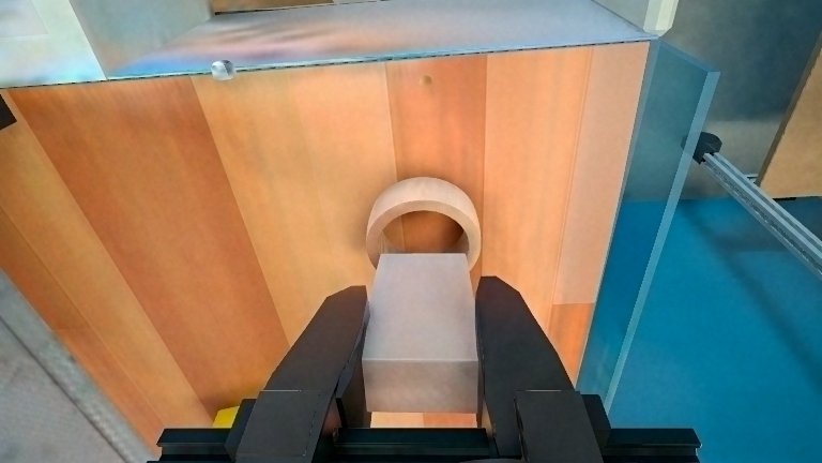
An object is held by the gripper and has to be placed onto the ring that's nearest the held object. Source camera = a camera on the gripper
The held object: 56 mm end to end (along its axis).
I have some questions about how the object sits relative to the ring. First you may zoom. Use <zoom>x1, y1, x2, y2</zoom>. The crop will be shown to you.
<zoom>110, 43, 530, 463</zoom>
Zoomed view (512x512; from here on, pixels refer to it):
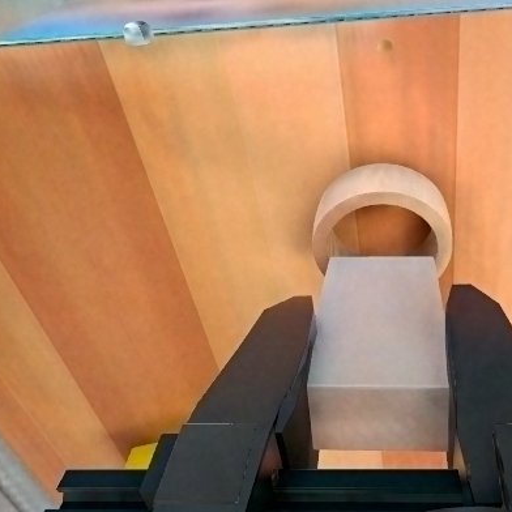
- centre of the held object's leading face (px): (382, 304)
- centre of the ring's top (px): (382, 250)
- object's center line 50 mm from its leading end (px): (378, 430)
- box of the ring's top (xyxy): [312, 191, 452, 301]
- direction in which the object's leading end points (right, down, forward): [0.04, -0.36, 0.93]
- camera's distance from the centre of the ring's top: 15.4 cm
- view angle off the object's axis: 29 degrees
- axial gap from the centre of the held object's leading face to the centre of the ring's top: 11 mm
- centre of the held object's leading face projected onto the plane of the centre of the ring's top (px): (382, 278)

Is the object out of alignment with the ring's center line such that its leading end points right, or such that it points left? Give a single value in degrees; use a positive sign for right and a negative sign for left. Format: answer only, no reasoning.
+1

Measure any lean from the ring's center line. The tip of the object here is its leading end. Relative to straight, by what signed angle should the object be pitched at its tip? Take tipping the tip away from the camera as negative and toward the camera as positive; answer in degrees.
+16°

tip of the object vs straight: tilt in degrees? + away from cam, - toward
+16°

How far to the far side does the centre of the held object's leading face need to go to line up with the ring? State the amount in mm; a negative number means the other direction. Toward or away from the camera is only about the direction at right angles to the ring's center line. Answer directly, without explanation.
-11
